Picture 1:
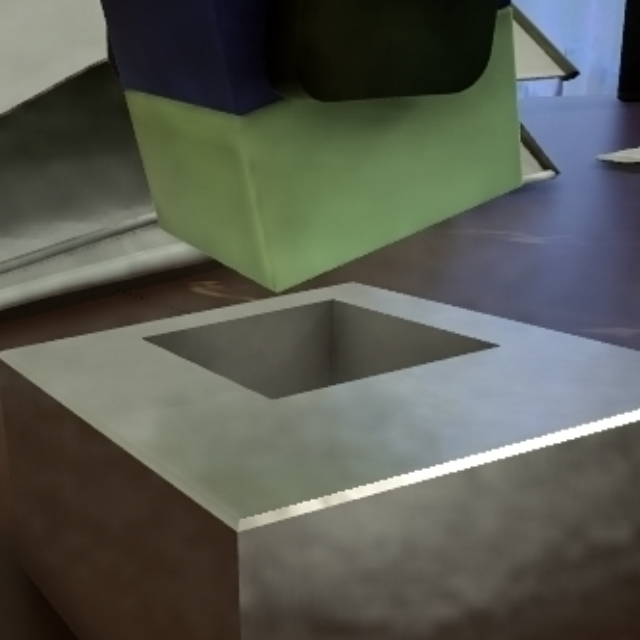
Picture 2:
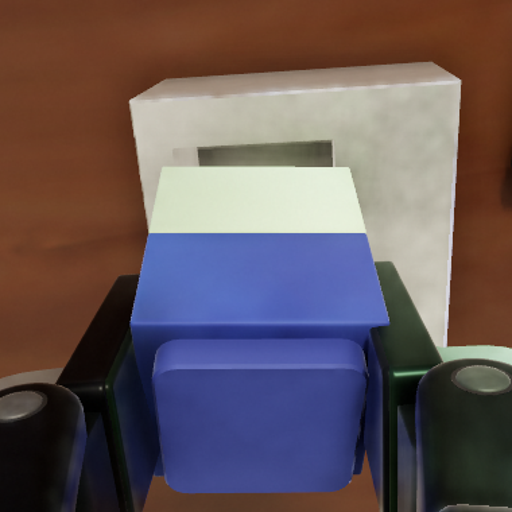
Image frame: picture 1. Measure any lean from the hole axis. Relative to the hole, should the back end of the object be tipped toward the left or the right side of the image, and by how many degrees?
Toward the right side, 9 degrees

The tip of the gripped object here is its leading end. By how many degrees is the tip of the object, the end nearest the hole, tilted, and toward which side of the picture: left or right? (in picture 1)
9° to the right

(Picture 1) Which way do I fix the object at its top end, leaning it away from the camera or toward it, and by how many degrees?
Away from the camera, 12°

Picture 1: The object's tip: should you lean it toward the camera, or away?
toward

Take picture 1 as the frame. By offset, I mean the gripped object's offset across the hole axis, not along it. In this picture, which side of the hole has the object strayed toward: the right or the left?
It has strayed toward the right.

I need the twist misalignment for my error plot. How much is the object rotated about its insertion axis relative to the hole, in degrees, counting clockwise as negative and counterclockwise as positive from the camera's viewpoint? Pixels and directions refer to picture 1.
-5°

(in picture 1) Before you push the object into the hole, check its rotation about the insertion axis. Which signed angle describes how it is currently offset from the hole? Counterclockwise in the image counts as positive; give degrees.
-5°

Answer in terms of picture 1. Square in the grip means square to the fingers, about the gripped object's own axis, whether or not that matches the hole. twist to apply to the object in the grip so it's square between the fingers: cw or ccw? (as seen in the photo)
ccw

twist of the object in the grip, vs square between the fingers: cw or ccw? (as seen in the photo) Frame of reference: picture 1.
cw

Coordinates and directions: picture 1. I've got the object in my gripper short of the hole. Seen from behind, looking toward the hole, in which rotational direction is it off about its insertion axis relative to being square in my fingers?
Clockwise
